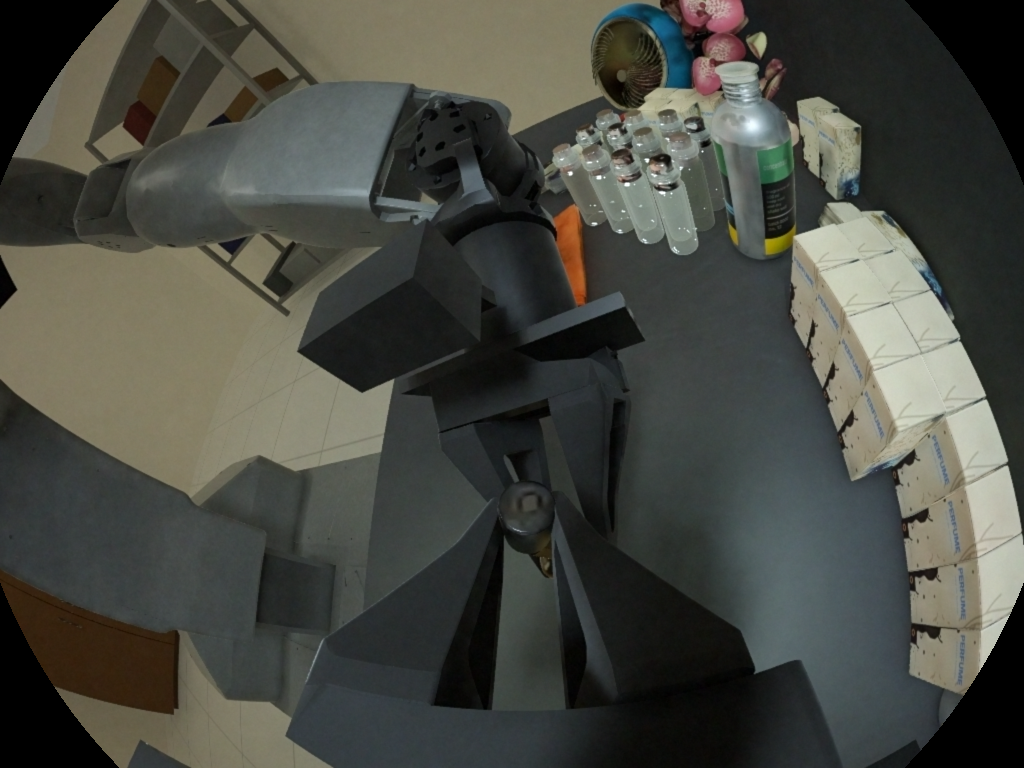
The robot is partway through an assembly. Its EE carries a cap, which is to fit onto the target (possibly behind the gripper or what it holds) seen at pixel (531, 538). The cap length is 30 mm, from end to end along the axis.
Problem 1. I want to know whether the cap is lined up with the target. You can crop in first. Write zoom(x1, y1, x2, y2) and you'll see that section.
zoom(420, 470, 600, 650)
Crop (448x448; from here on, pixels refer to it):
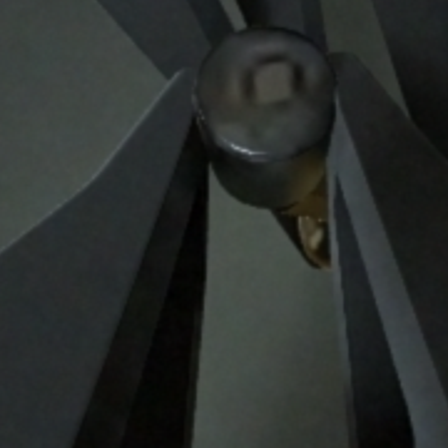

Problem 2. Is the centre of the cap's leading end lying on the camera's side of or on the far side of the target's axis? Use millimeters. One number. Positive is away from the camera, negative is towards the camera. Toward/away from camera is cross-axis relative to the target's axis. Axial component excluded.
0

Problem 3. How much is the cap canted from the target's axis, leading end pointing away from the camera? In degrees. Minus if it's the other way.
24.1

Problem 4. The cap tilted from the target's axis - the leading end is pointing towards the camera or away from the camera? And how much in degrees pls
Away, 24.1 degrees
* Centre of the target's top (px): [277, 171]
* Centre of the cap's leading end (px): [269, 154]
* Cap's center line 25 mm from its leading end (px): [266, 102]
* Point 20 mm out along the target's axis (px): [203, 148]
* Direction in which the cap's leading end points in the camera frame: [0.05, 0.59, 0.81]
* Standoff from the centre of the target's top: 5 mm
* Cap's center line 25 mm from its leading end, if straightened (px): [167, 118]
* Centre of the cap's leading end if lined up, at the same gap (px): [261, 166]
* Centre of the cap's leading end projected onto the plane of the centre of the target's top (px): [284, 159]
